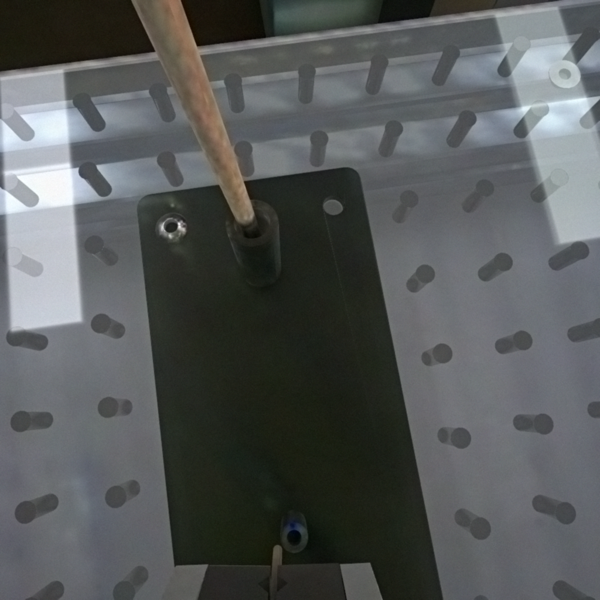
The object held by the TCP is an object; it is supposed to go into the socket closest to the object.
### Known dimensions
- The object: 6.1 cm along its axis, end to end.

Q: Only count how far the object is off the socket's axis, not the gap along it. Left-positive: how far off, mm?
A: 4 mm

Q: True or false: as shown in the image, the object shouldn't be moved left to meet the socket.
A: True

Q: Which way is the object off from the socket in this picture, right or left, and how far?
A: Left, 4 mm

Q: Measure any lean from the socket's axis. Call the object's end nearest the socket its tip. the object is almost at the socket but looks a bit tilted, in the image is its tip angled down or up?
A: its tip is angled up.

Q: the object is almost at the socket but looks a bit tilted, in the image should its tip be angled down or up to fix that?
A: its tip should be angled down.

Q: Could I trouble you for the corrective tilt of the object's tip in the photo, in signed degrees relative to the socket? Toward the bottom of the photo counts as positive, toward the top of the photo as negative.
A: +4°
